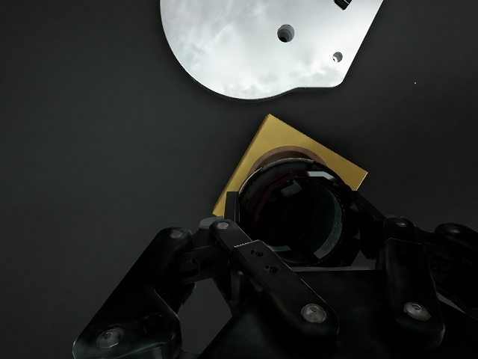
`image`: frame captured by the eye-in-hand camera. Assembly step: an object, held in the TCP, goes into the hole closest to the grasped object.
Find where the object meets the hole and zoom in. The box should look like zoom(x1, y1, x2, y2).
zoom(160, 120, 390, 350)
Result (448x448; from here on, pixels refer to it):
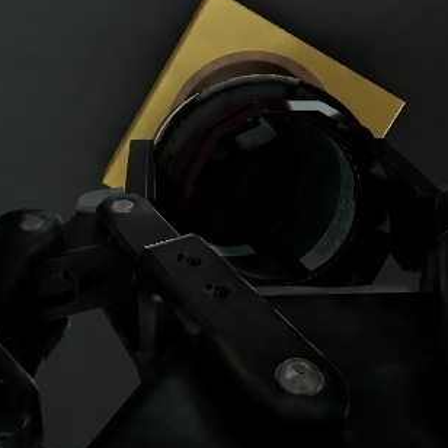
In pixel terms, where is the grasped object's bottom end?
(222, 165)
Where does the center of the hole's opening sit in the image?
(251, 138)
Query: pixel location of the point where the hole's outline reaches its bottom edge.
(249, 213)
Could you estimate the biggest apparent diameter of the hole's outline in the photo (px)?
156 px
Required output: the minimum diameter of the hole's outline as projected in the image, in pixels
151 px
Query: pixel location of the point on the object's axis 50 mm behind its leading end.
(242, 178)
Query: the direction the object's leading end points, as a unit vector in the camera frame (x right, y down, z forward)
[-0.01, 0.01, 1.00]
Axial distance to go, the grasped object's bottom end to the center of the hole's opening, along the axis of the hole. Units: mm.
Unclear from nearly end-on: about 0 to 12 mm. A look from the side would settle it.
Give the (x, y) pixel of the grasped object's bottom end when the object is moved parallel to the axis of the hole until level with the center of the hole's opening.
(220, 163)
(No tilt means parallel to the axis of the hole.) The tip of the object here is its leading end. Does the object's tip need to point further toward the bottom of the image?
No
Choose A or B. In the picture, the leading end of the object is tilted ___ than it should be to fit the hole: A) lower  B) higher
A
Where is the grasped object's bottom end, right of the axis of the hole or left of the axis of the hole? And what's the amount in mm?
Left, 13.2 mm
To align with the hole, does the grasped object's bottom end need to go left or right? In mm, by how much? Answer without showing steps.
Right, 13.2 mm
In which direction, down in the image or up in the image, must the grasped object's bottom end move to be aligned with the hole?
Up
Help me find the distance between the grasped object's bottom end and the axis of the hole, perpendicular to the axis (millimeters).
17.2 mm
